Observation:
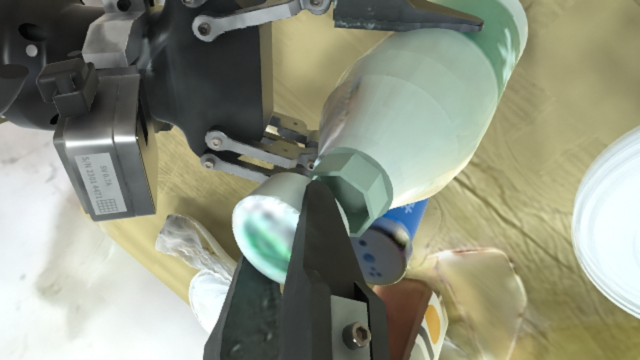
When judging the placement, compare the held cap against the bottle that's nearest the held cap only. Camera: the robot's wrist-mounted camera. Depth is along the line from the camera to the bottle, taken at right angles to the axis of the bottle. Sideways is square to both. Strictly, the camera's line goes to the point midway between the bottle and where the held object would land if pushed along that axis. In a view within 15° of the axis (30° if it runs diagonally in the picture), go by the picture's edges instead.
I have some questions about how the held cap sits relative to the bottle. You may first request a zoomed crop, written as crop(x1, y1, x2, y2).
crop(220, 120, 420, 320)
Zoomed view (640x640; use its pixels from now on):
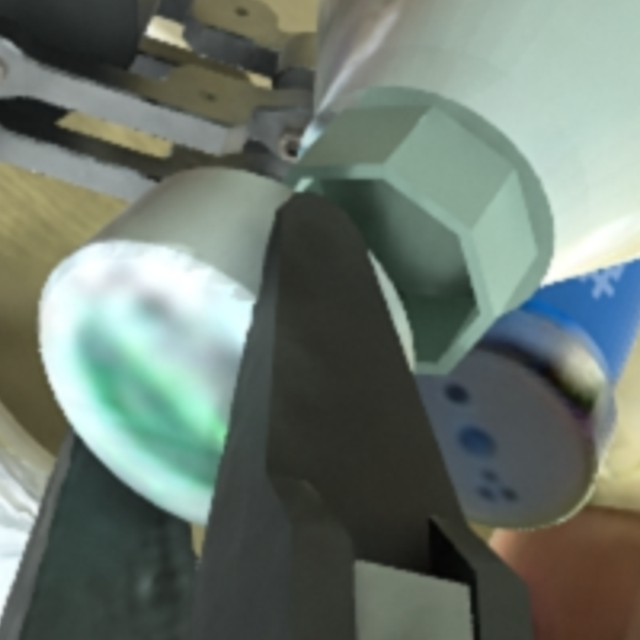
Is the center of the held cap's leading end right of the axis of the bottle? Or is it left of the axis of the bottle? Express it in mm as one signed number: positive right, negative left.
-5.6
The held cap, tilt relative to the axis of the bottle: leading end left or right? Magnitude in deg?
3 degrees right
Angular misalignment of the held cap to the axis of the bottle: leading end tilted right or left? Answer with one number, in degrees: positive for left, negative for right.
-3
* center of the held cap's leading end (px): [265, 309]
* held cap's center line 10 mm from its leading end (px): [207, 372]
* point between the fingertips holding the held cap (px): [218, 281]
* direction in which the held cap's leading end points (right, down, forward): [0.48, -0.48, 0.73]
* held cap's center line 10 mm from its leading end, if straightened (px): [211, 376]
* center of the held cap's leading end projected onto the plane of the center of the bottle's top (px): [311, 252]
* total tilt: 3 degrees
